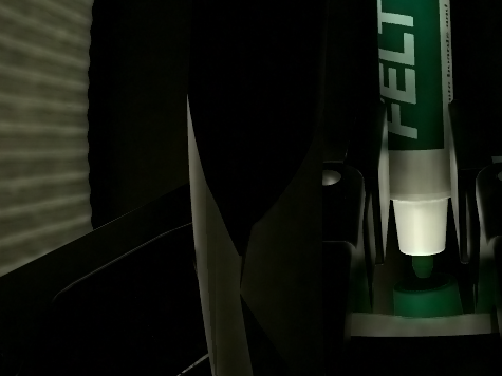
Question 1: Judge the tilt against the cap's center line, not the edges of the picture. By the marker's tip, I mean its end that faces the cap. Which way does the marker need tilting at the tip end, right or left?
Right

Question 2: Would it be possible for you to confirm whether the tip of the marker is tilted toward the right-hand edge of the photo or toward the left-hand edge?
It is tilted toward the left-hand edge.

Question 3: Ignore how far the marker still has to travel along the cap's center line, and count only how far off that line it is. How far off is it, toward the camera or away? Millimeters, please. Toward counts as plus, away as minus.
+2.0 mm

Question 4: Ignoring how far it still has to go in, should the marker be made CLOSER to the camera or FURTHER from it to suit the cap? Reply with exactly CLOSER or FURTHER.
FURTHER
